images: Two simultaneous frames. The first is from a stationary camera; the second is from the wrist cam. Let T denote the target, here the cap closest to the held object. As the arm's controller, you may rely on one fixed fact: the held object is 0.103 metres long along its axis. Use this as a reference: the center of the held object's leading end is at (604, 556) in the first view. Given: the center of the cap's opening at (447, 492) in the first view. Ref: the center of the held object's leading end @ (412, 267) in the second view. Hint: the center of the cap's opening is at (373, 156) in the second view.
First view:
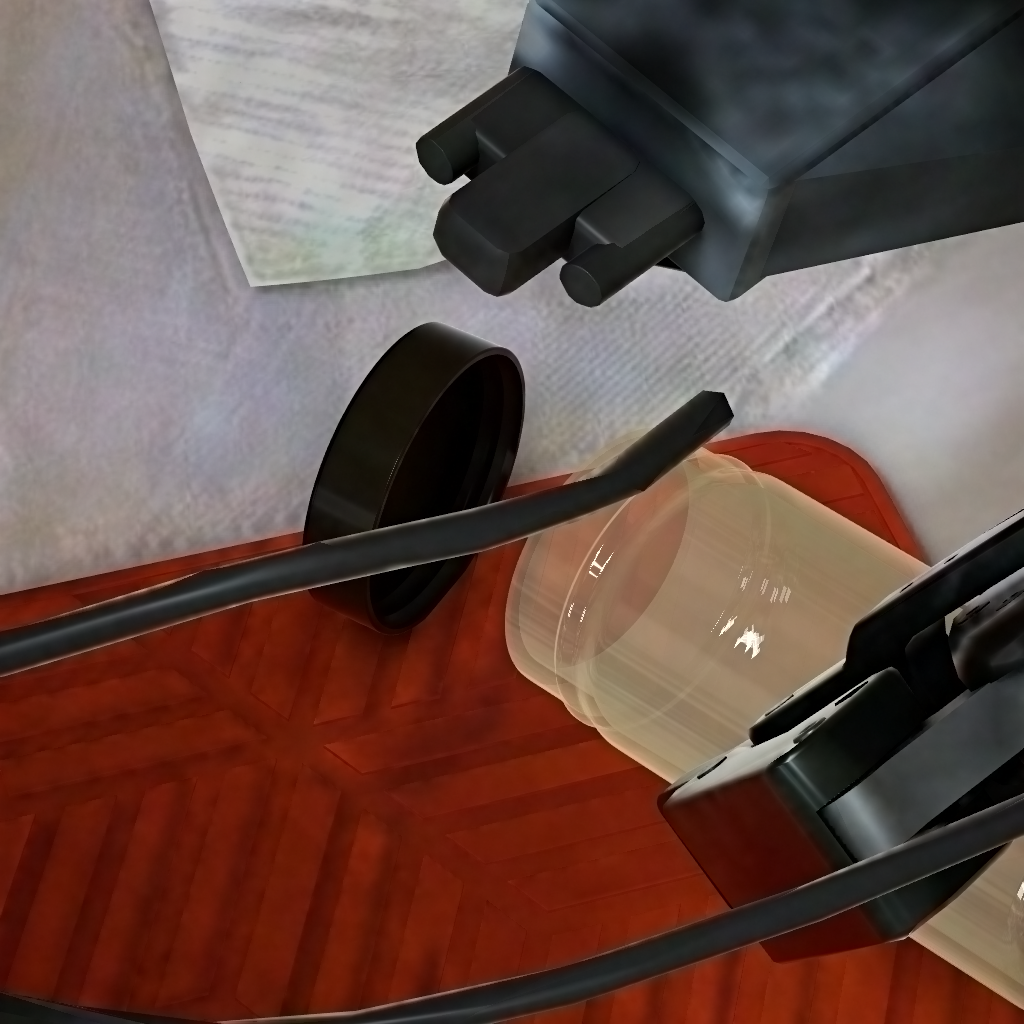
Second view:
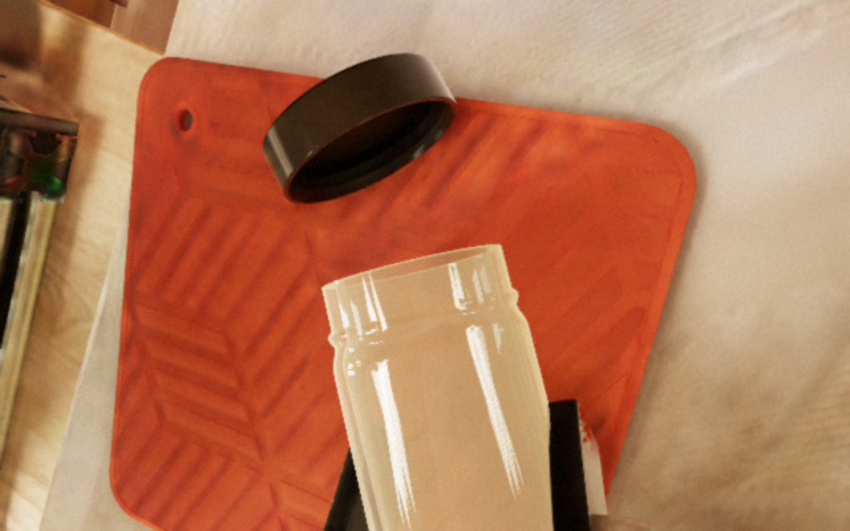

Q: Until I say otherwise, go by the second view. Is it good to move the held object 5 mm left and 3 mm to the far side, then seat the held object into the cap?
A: Not yet. That move goes the wrong way. Tilt the held object's back end 14.5° right, pivoting on its leading end. Move the held object 5 mm right and 3 mm to the far side. Then guide it straight in.
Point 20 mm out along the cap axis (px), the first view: (556, 540)
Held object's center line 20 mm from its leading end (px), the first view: (700, 615)
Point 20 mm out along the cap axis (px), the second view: (410, 224)
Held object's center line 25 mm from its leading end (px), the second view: (436, 367)
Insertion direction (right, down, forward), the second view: [-0.47, -0.88, 0.07]
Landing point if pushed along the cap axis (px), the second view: (355, 161)
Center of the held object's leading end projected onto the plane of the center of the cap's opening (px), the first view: (437, 483)
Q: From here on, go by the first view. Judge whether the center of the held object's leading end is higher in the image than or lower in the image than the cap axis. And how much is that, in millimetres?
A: 1 mm higher
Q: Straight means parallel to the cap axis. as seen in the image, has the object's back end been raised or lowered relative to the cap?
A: it's been lowered.
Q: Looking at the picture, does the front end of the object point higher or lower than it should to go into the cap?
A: higher
